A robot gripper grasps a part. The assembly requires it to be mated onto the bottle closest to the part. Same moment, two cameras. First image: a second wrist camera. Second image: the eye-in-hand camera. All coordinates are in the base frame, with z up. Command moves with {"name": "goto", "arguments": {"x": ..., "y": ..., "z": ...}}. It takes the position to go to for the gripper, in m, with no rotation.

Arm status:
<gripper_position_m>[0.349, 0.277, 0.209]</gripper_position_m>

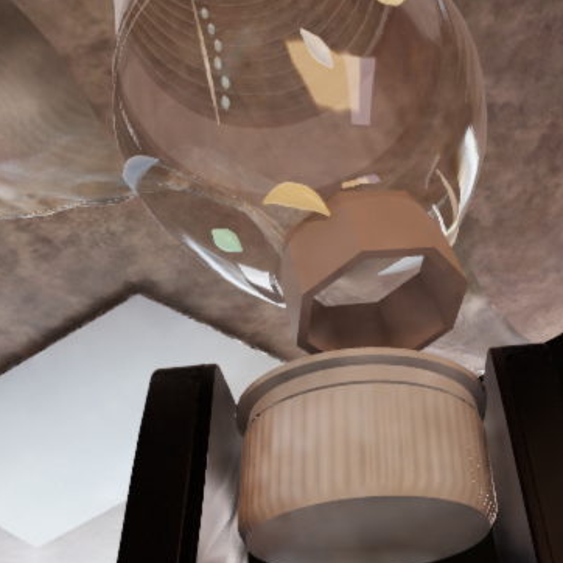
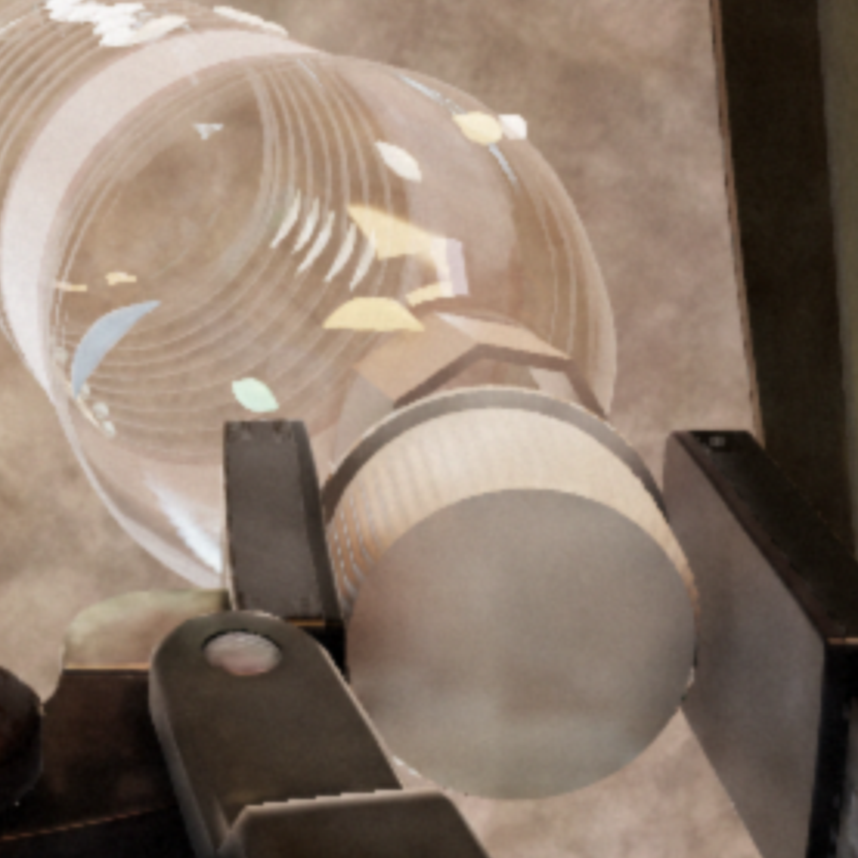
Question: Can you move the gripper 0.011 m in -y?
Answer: {"name": "goto", "arguments": {"x": 0.349, "y": 0.266, "z": 0.209}}
